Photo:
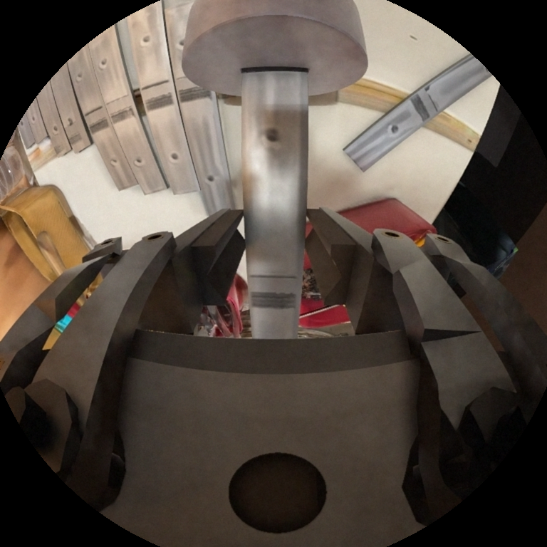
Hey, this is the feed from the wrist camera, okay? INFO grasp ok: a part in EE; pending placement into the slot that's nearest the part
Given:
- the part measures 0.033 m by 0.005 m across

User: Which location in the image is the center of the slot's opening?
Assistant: [274, 69]

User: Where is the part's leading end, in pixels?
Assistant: [274, 73]

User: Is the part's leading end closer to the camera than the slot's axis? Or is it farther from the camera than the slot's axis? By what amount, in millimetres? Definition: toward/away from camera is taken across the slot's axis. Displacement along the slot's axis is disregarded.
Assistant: farther, 2.7 mm

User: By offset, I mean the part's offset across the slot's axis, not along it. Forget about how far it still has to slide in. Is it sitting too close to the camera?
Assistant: No

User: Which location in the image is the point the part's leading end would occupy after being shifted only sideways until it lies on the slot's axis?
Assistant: [275, 71]

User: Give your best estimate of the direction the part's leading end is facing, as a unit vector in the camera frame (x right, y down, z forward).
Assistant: [0.00, -0.89, -0.46]

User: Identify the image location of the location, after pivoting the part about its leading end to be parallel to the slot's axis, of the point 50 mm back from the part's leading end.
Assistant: [275, 159]

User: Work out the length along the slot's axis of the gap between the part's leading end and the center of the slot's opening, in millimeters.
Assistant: 1.4 mm

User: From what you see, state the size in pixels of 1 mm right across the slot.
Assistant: 2.0

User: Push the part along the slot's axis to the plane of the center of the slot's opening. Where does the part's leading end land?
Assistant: [274, 71]

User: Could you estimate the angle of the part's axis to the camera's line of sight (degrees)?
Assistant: 61 degrees

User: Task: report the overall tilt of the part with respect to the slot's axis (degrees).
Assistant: 1 degree
